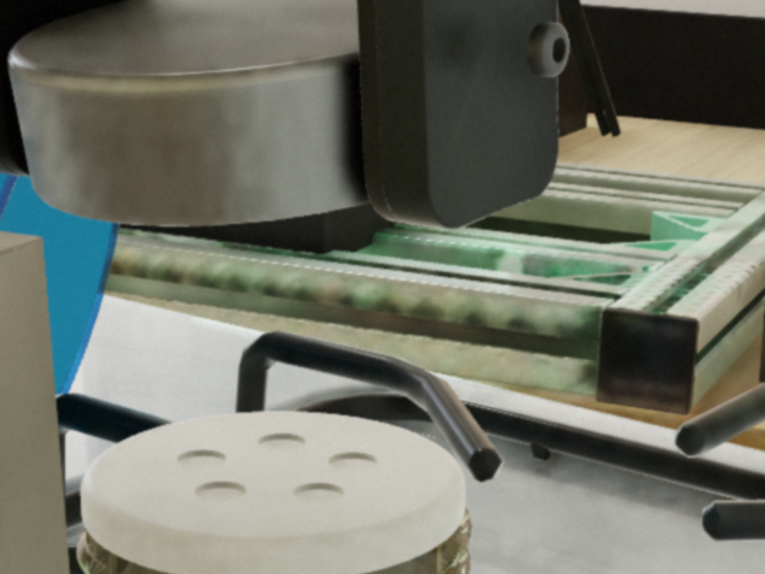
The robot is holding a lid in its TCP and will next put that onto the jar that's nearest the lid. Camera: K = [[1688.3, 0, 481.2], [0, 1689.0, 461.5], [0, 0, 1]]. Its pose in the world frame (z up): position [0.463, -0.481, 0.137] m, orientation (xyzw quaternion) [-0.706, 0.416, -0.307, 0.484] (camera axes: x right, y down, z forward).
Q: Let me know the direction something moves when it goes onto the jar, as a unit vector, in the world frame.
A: [0.00, 0.00, -1.00]
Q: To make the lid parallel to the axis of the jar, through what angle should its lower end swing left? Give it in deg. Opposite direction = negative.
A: 7
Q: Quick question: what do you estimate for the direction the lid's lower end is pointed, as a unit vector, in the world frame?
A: [0.14, -0.05, -0.99]
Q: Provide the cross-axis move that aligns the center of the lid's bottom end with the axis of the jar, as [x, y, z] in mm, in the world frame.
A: [-1.4, -2.0, 0.0]
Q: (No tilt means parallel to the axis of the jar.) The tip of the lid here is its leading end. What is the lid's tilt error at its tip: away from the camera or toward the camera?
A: The tip is off by 5° away from the camera.
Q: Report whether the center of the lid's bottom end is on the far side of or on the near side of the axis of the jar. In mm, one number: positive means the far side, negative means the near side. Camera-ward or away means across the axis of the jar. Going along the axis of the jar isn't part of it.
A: 2.3
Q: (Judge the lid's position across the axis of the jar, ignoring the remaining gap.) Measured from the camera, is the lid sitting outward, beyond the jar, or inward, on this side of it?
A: Outward
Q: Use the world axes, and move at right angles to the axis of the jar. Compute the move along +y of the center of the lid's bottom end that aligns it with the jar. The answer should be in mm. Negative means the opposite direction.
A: -2.0
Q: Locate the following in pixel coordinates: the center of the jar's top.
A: (275, 467)
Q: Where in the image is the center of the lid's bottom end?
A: (263, 155)
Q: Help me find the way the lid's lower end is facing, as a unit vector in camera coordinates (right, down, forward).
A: [0.08, 0.90, 0.44]
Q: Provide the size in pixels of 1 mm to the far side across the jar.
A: 3.4
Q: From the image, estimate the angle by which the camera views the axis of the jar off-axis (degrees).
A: 70°
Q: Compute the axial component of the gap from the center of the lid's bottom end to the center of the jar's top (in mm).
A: 31.8 mm
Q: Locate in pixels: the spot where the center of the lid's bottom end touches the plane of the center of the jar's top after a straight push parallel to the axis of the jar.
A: (267, 460)
